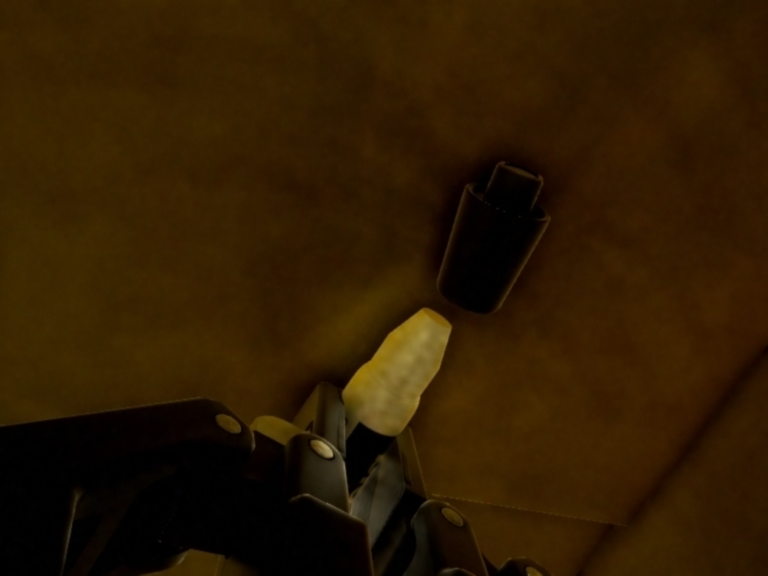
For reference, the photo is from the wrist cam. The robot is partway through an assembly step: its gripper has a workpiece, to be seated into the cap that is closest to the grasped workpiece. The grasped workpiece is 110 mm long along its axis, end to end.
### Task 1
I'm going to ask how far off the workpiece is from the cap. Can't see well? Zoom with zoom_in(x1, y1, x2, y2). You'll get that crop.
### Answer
zoom_in(300, 220, 550, 470)
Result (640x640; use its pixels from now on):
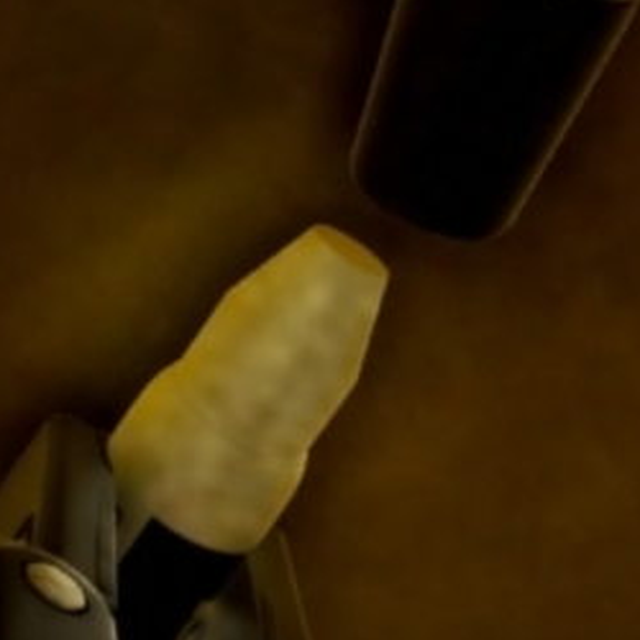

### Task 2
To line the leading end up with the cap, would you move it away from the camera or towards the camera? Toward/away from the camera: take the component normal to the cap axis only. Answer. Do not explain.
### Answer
Away

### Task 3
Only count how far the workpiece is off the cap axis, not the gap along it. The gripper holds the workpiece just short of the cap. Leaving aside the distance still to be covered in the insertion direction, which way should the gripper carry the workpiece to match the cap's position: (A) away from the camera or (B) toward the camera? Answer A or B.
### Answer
A

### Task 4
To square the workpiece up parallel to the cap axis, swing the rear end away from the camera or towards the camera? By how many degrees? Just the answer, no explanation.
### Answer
Away, 13°

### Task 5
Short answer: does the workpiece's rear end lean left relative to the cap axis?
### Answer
Yes

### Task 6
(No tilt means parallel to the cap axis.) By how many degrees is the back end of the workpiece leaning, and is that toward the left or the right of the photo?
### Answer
12°, toward the left.

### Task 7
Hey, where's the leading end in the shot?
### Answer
[351, 250]

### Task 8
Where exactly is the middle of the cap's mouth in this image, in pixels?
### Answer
[430, 190]

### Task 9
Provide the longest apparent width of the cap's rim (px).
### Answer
166 px

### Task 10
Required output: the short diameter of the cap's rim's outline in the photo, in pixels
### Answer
67 px

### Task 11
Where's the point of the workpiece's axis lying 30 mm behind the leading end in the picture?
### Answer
[176, 500]

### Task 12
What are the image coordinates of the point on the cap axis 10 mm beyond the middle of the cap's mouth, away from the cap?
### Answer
[391, 281]

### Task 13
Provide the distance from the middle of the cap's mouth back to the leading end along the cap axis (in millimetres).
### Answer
8 mm

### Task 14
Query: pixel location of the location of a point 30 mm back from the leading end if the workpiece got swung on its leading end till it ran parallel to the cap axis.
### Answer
[249, 500]

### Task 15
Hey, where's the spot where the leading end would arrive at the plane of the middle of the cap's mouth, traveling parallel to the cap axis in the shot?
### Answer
[381, 178]

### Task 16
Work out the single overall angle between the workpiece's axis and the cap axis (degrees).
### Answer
18°
